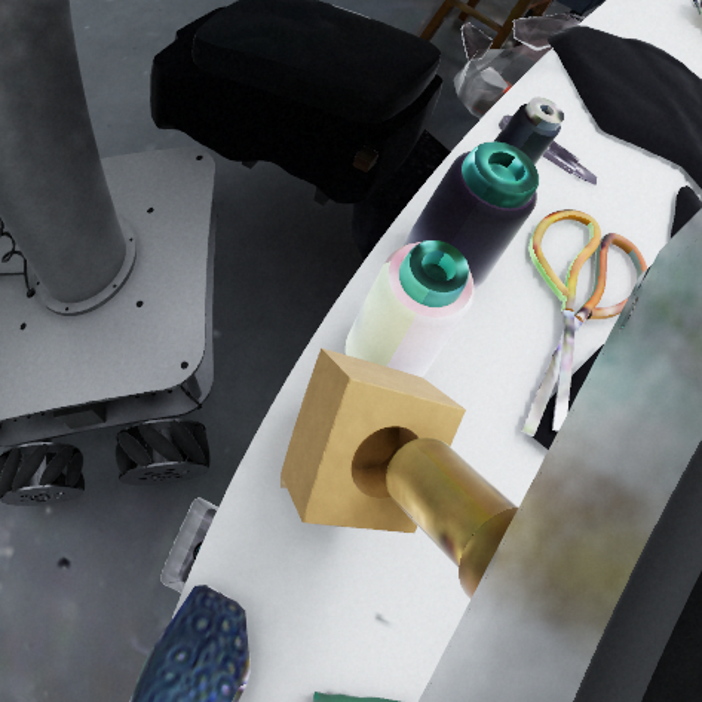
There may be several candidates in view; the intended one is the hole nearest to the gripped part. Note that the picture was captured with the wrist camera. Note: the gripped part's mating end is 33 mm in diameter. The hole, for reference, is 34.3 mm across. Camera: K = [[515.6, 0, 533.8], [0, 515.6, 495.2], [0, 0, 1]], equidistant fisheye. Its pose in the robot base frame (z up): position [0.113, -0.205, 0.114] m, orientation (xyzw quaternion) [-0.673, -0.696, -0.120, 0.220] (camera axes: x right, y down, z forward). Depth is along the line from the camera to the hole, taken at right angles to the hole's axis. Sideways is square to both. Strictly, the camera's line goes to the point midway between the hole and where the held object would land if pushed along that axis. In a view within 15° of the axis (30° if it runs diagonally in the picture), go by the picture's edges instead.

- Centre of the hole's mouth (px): (388,463)
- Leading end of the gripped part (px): (420,472)
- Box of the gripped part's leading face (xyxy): [385, 436, 453, 505]
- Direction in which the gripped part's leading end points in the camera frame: [-0.56, -0.42, 0.71]
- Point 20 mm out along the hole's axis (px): (406,485)
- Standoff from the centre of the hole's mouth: 9.0 mm
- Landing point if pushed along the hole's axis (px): (411,462)
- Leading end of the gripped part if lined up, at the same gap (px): (396,472)
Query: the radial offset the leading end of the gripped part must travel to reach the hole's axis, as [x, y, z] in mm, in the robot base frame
[1.6, -11.0, 2.3]
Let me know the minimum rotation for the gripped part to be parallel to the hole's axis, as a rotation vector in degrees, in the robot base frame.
[-3, 4, 1]
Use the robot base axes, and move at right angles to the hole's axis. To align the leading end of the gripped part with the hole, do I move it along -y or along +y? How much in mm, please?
-y, 11.0 mm
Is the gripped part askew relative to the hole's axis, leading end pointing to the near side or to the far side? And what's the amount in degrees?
Far side, 5°
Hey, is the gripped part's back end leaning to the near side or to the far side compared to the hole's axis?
Near side
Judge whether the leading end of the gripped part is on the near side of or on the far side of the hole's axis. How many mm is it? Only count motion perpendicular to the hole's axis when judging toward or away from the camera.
Far side, 8.3 mm
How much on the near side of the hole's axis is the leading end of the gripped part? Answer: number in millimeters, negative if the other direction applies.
-8.3
